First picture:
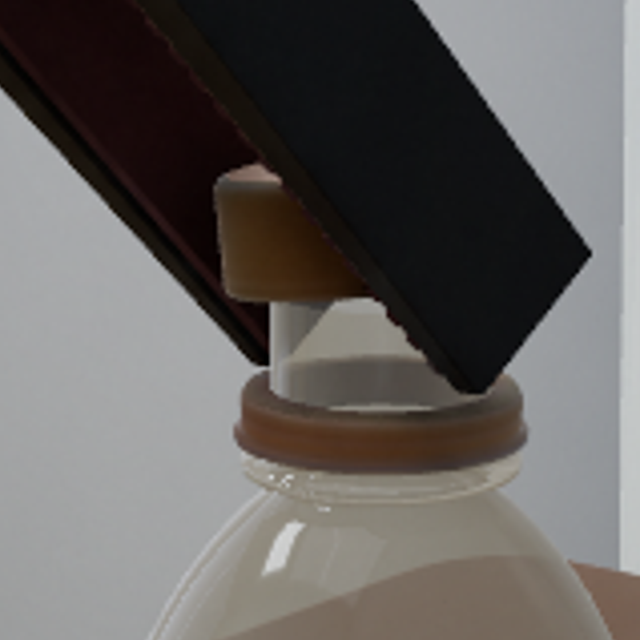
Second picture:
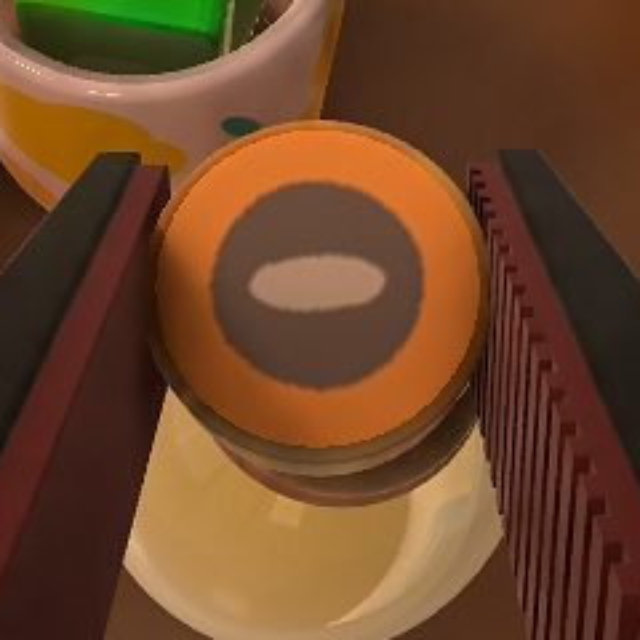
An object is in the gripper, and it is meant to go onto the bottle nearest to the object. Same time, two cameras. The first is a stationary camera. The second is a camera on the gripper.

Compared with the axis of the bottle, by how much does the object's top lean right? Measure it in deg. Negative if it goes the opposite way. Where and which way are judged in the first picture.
-7

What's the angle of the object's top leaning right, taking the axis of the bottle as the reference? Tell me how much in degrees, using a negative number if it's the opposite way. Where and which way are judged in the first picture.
-7

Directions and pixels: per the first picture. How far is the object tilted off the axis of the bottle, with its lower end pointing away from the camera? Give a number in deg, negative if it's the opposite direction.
-3

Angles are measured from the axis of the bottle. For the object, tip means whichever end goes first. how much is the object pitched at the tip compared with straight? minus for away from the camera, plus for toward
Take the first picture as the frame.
+3°

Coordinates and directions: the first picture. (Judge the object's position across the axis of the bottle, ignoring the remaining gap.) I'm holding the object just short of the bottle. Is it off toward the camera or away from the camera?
It's off away from the camera.
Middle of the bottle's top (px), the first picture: (382, 385)
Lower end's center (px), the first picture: (362, 277)
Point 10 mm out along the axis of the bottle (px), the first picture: (382, 302)
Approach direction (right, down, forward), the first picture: [-0.02, 0.98, 0.21]
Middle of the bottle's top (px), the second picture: (345, 341)
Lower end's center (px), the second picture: (318, 311)
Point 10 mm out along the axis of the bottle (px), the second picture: (357, 319)
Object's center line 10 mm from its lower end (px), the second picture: (317, 291)
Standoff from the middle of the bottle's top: 12.3 mm
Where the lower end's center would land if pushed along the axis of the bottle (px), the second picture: (308, 339)
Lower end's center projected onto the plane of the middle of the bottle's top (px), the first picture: (362, 378)

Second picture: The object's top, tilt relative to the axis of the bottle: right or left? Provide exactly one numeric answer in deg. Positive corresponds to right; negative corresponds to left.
-6
